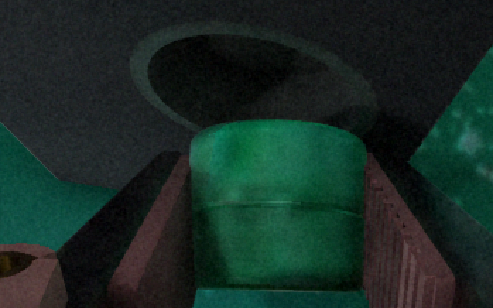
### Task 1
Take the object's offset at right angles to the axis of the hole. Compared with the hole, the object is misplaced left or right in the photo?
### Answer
Right

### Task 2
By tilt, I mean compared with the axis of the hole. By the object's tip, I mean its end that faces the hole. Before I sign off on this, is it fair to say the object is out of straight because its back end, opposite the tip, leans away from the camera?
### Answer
Yes

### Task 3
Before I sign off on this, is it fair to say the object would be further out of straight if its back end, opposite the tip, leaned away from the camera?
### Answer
Yes

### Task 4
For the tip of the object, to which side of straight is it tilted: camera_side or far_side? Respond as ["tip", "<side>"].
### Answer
["tip", "camera_side"]

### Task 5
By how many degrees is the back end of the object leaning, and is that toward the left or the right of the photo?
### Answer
8.1°, toward the right.

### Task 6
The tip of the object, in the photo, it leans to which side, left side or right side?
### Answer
left

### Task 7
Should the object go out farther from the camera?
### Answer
No

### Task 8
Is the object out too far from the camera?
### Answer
Yes

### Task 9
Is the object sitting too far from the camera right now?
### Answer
Yes
